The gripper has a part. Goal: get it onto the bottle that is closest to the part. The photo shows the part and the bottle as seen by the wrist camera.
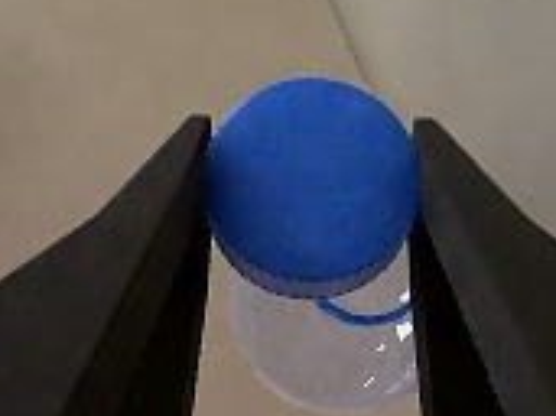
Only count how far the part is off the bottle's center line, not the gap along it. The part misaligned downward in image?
Yes

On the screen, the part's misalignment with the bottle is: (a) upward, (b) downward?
(b) downward

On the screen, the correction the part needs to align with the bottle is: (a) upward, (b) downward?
(a) upward

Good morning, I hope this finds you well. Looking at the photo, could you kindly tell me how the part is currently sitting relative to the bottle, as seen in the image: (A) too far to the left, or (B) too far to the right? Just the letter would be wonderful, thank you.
A

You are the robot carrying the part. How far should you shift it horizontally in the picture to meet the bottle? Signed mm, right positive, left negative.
+14.9 mm

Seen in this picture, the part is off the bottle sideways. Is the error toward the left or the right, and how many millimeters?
Toward the left, 14.9 mm
